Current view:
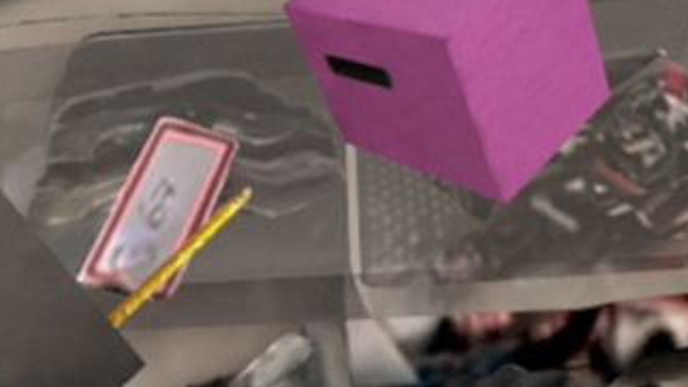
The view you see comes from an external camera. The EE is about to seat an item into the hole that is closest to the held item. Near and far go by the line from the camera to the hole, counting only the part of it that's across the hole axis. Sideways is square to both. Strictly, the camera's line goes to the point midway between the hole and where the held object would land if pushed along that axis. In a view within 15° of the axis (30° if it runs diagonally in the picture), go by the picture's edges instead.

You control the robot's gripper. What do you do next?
Roll the item 34° clockwise, as seen from its back end. Shift the item 2.7 mm toward the top of the picture and 3.0 mm toward the viewer. Then slide it straight in.

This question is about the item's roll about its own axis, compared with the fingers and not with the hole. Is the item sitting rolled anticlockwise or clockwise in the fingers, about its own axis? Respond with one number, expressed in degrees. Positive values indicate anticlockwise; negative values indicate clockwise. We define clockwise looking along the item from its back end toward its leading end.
23
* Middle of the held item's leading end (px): (248, 189)
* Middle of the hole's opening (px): (357, 71)
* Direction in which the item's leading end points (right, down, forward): [0.73, -0.63, 0.26]
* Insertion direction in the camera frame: [0.74, -0.61, 0.28]
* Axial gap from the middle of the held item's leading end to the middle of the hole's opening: 28.6 mm
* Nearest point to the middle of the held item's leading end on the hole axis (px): (241, 174)
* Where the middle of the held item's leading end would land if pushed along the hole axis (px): (362, 87)
